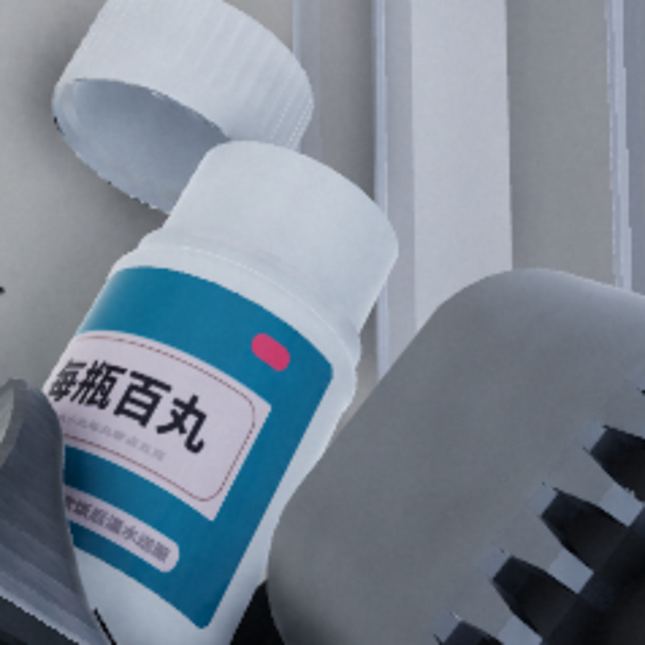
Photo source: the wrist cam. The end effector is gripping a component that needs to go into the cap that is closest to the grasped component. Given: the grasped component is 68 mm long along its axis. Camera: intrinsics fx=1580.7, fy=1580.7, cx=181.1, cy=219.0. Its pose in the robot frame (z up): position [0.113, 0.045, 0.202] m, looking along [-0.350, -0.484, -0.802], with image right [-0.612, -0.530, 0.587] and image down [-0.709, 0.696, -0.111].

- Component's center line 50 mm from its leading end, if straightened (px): [143, 525]
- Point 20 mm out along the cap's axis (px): [96, 264]
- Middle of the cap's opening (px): [157, 153]
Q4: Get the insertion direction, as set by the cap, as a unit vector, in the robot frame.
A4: [0.16, -0.99, 0.00]
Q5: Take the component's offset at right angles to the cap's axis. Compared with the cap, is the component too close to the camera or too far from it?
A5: Too close
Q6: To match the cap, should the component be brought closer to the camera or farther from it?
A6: Farther
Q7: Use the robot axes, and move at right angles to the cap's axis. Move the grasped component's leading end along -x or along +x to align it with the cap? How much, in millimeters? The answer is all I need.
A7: +x, 14.4 mm
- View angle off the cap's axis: 63 degrees
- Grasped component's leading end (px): [297, 212]
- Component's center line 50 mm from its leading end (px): [131, 517]
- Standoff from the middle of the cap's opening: 2.8 mm
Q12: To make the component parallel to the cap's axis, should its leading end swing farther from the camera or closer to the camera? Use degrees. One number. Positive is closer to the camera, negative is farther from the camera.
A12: 1
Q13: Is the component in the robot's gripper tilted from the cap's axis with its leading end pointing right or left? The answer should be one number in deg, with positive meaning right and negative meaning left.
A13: 2
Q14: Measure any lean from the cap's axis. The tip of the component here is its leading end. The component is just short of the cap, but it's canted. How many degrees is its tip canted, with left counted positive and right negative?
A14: -2°
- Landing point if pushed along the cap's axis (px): [305, 196]
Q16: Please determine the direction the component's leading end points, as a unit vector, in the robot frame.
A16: [0.12, -0.99, 0.00]
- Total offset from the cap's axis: 23.8 mm
